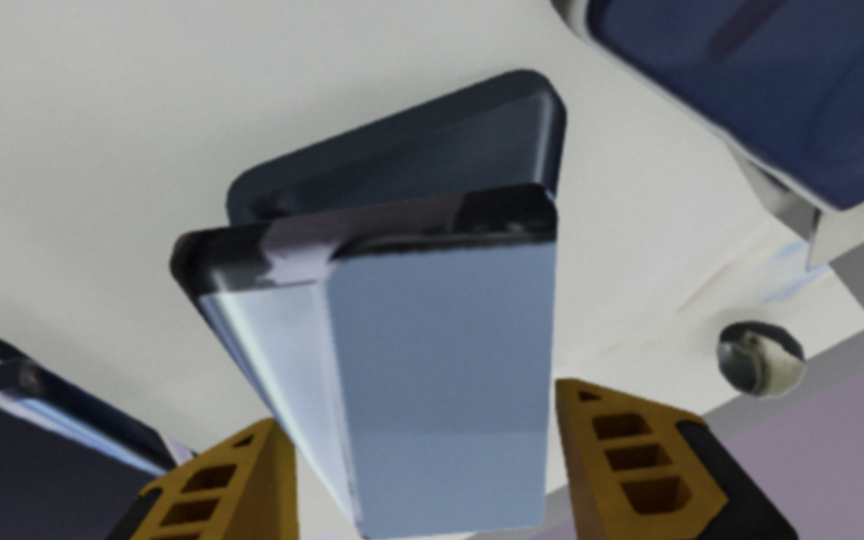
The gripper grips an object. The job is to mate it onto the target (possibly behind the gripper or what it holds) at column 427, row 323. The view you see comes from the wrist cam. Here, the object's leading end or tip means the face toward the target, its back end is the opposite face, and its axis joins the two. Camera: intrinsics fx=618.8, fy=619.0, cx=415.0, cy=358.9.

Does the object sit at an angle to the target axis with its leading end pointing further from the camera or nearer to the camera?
further

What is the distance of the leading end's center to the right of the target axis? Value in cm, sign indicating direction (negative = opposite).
-1.23

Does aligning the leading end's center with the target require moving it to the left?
no

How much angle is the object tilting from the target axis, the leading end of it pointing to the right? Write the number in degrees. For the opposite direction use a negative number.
13

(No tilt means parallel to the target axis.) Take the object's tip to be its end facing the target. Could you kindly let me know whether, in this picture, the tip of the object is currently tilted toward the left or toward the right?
The tip is tilted toward the right.

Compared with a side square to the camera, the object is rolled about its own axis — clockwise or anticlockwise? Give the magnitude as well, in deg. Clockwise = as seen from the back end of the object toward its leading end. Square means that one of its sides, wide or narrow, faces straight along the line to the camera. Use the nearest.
7° anticlockwise

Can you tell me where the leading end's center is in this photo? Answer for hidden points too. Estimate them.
(411, 408)

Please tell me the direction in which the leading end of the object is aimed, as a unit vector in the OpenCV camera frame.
[-0.05, -0.78, 0.62]

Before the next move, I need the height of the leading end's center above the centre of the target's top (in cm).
2.28

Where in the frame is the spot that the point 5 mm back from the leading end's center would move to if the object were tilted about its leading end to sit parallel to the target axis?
(417, 425)

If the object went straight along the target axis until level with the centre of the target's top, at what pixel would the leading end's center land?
(386, 337)
